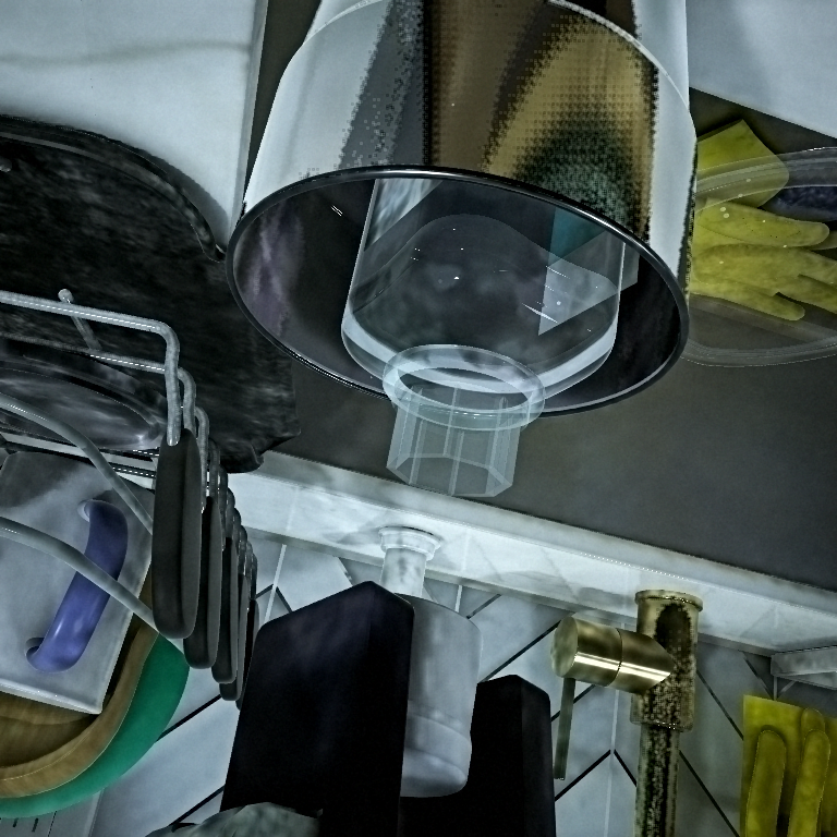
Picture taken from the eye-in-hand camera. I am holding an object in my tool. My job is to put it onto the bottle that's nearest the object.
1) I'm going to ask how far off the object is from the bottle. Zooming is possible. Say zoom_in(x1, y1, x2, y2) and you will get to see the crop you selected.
zoom_in(240, 370, 590, 720)
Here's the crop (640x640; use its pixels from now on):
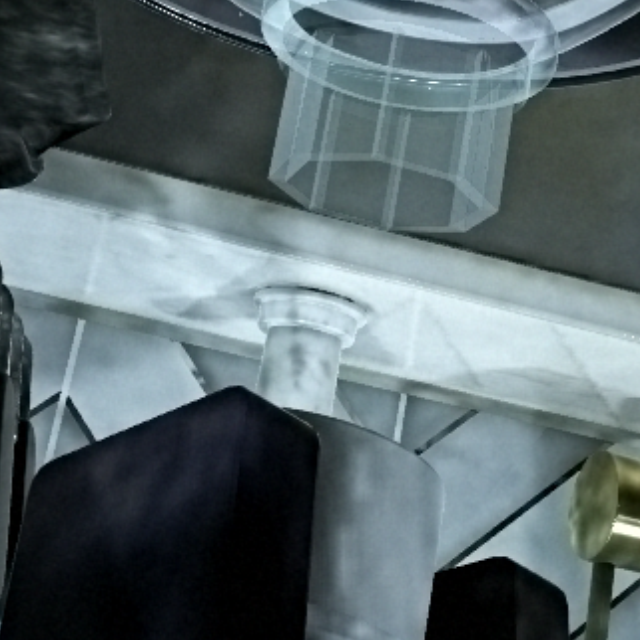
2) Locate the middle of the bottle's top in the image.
[382, 195]
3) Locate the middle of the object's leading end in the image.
[289, 470]
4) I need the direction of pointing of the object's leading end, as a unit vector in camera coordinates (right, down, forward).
[0.16, -0.81, 0.57]
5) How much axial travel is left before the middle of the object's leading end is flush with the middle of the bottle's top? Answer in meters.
0.022 m
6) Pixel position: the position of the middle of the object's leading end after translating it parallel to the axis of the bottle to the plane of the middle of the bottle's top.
[340, 189]
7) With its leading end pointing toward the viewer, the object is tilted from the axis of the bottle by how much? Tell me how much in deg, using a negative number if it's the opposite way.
-12
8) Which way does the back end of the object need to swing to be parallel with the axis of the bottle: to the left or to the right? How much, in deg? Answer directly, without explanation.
0 deg
